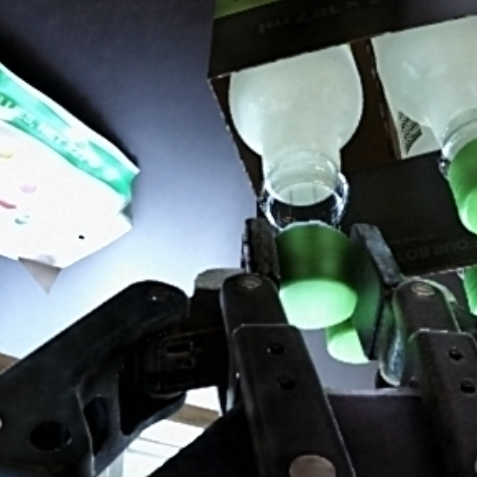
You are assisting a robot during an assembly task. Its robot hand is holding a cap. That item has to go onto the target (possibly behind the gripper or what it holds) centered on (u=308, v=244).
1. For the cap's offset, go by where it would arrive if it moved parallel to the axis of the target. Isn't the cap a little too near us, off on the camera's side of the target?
Yes
